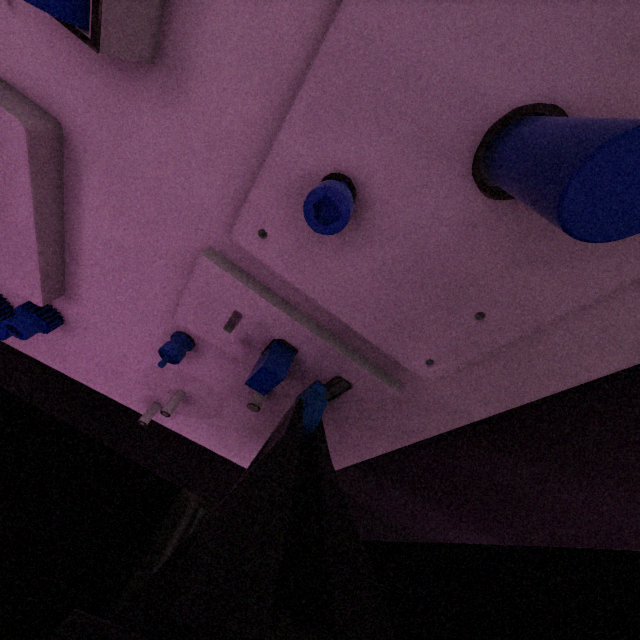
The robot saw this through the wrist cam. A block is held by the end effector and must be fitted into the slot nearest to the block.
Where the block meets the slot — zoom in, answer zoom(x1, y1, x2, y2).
zoom(250, 330, 380, 460)
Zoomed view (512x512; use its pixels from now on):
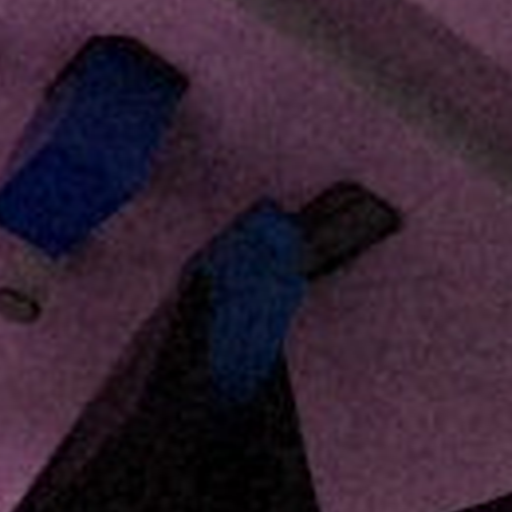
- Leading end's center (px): [241, 241]
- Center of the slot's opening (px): [327, 233]
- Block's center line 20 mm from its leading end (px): [209, 361]
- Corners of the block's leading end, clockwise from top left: [183, 260], [265, 194], [302, 221], [219, 286]
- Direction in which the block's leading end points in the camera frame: [0.17, -0.50, 0.85]
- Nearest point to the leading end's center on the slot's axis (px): [320, 264]
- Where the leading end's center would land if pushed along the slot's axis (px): [250, 211]
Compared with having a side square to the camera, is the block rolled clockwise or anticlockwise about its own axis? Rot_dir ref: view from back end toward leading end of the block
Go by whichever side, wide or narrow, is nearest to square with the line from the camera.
Clockwise
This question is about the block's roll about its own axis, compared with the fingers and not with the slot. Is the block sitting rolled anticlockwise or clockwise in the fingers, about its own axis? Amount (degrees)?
Clockwise, 1°
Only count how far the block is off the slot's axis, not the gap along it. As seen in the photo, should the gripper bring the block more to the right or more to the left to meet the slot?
It should bring it more to the right.
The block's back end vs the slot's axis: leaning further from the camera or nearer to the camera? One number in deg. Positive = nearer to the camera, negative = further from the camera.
+8
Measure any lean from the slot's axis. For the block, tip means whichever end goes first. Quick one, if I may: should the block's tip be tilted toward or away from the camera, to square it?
Toward
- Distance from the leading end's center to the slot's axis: 11.2 mm
